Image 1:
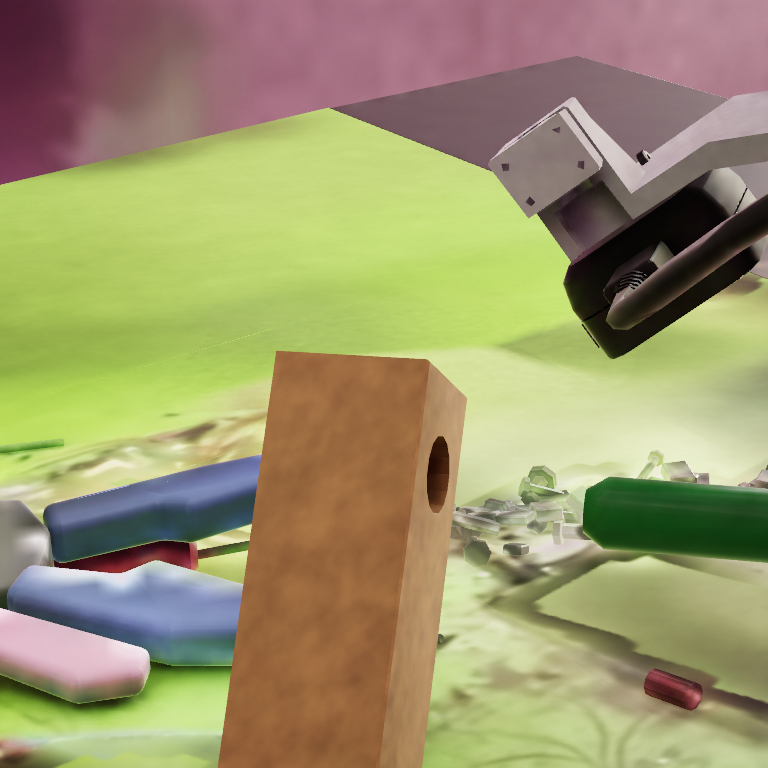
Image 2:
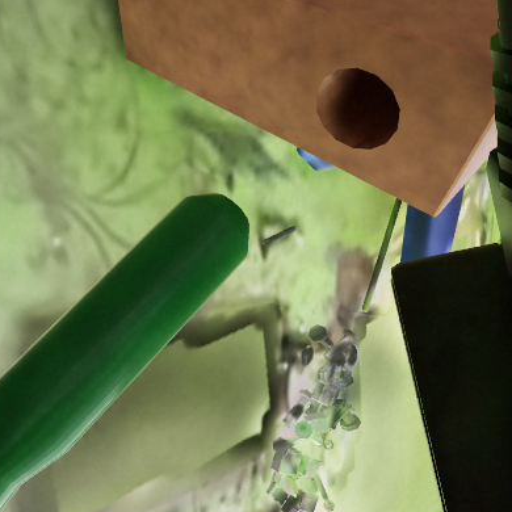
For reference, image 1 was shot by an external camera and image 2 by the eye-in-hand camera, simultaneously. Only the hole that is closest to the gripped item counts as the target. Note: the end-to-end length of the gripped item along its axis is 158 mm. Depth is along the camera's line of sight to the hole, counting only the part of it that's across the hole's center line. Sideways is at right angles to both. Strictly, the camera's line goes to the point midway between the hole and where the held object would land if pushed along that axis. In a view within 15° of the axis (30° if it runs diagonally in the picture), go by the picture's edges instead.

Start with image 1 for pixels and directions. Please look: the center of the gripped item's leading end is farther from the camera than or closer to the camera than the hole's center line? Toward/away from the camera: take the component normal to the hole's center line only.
farther
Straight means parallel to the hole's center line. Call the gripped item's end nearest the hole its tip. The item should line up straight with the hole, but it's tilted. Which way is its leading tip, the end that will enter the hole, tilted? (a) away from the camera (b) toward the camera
b
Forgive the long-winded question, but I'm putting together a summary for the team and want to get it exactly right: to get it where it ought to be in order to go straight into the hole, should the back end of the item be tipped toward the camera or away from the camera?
Toward
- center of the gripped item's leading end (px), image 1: (584, 510)
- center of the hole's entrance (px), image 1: (438, 474)
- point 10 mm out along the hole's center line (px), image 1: (480, 477)
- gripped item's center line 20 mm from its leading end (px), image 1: (671, 517)
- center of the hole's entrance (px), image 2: (355, 110)
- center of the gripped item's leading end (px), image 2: (229, 212)
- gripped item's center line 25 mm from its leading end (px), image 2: (141, 300)
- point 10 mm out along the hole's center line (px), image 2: (327, 135)
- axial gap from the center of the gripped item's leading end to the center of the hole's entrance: 33.7 mm
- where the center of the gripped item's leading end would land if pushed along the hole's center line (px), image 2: (328, 126)
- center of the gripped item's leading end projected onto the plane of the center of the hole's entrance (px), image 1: (443, 500)
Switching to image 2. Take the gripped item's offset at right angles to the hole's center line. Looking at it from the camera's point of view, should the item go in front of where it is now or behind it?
front
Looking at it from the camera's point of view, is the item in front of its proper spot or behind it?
behind
